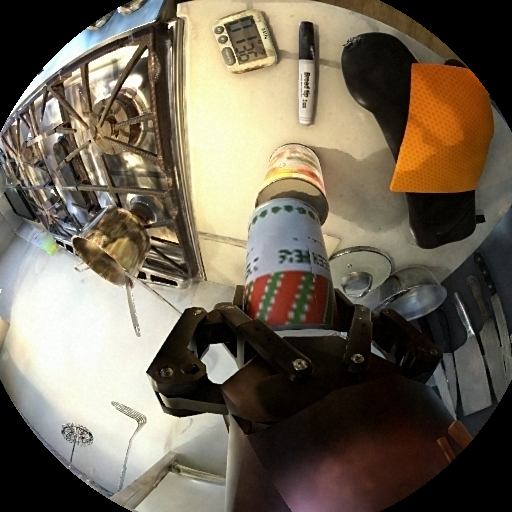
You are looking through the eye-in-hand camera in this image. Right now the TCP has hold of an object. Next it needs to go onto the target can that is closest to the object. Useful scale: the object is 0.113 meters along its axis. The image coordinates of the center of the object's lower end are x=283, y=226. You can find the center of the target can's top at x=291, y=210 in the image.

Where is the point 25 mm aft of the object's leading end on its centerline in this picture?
x=285, y=245
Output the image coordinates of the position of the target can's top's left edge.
x=254, y=207
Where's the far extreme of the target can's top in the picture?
x=288, y=237
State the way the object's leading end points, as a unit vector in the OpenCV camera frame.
[0.03, -0.82, 0.57]
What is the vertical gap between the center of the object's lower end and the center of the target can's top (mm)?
8 mm
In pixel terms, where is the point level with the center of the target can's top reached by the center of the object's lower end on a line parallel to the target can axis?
x=284, y=221
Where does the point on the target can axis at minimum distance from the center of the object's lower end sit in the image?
x=291, y=215
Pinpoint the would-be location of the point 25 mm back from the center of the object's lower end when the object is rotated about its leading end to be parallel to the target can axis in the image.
x=281, y=243
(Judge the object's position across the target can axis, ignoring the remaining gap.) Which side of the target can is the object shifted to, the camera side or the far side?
The far side, 15 mm.
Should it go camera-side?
Yes.
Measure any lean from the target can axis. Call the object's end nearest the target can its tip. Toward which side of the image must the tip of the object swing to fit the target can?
Right
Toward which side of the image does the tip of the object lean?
Left
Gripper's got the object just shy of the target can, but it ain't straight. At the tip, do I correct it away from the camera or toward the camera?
Away
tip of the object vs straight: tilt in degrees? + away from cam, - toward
-5°
